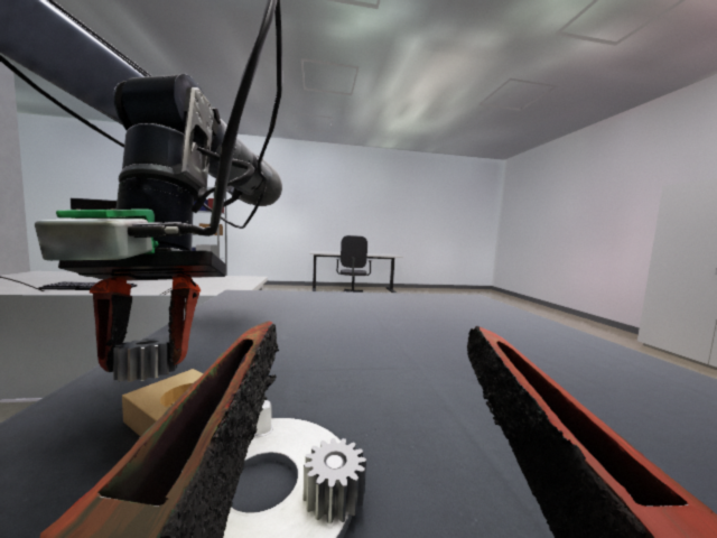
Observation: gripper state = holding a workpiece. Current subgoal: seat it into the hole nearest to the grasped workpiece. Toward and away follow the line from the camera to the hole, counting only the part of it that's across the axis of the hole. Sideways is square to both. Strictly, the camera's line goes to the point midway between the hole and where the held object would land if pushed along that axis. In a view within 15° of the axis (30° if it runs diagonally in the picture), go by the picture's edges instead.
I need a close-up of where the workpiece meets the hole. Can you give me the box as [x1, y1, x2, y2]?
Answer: [40, 250, 310, 520]
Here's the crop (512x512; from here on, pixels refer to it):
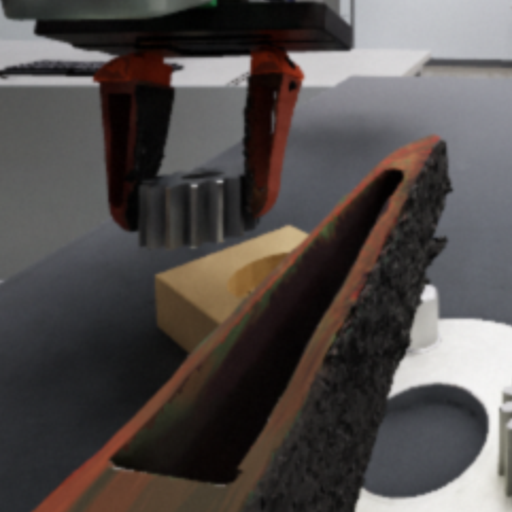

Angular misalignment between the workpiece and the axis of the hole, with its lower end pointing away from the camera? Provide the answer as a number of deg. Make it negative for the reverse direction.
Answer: -9

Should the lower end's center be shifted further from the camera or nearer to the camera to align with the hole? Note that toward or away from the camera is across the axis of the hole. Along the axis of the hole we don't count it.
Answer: further

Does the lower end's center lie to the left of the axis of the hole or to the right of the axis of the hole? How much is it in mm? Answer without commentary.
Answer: 29.0 mm left

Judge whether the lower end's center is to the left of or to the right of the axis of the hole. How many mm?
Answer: 29.0 mm left
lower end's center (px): (202, 233)
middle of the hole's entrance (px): (278, 273)
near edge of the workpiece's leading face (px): (199, 246)
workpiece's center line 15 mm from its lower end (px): (202, 198)
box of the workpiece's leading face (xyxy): [138, 218, 259, 250]
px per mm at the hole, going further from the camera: 1.0
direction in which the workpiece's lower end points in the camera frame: [0.02, 1.00, -0.03]
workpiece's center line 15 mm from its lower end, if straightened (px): (201, 200)
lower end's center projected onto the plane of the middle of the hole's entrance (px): (205, 313)
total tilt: 9 degrees
